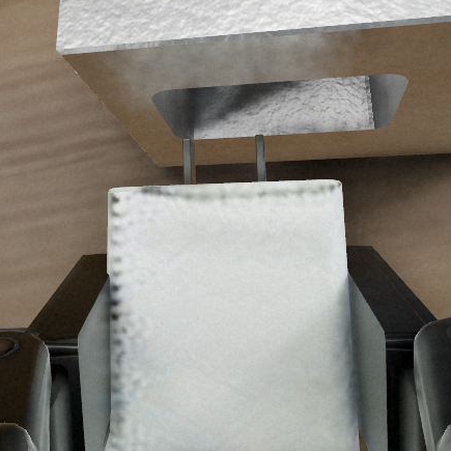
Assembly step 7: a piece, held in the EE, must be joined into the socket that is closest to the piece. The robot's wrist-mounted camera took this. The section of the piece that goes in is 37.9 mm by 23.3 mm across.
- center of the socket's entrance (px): (277, 111)
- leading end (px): (224, 138)
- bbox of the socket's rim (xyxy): [145, 72, 412, 140]
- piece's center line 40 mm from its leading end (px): (232, 379)
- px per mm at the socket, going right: 5.7
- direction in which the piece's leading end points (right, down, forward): [-0.02, -0.98, 0.21]
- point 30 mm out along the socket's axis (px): (286, 285)
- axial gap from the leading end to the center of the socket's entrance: 5 mm
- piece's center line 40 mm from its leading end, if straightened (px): (229, 384)
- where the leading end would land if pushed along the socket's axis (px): (223, 113)

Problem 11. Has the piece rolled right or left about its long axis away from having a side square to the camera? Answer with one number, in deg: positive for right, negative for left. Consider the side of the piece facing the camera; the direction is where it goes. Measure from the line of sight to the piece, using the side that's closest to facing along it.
-5

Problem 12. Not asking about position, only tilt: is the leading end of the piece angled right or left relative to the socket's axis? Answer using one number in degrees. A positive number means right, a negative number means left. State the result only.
0

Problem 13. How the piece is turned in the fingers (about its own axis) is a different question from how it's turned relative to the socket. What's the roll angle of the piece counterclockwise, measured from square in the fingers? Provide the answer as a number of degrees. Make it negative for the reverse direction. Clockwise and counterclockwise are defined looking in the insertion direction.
6

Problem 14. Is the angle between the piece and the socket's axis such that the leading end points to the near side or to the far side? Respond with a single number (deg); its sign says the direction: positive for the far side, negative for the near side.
-8

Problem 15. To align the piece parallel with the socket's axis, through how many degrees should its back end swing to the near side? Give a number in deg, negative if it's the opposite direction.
8
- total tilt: 8°
